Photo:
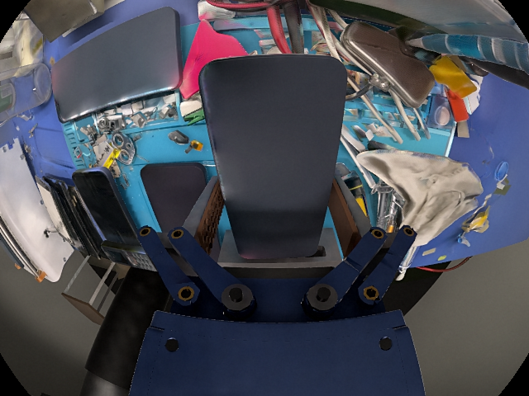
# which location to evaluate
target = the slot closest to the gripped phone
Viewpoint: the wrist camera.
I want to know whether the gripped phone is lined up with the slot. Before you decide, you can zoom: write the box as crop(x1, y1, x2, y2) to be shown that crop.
crop(100, 40, 400, 340)
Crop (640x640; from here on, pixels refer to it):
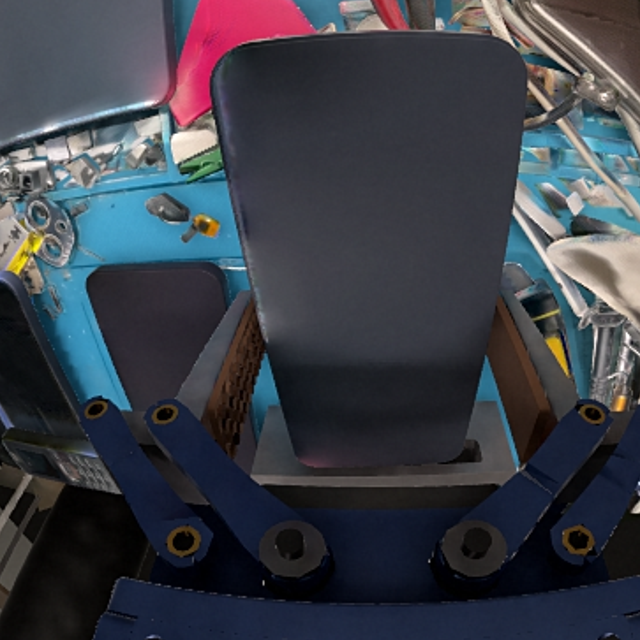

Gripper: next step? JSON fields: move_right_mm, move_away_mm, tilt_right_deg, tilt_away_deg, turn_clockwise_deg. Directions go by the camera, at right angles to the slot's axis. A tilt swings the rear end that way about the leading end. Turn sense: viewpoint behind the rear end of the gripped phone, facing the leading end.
{"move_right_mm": 8.5, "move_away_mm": 4.3, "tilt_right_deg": 0, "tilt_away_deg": 9, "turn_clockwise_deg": 1}
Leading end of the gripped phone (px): (379, 457)
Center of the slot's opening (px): (397, 453)
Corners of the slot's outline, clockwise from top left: (315, 442), (477, 438), (483, 462), (312, 466)
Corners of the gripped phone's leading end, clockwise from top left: (310, 450), (446, 445), (449, 463), (309, 468)
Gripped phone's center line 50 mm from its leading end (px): (378, 386)
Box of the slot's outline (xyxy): [312, 438, 483, 466]
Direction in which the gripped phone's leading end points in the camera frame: [0.06, 0.73, 0.68]
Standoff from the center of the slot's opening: 1.8 mm
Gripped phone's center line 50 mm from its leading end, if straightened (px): (377, 371)
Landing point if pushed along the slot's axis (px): (379, 460)
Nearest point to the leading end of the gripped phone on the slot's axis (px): (397, 450)
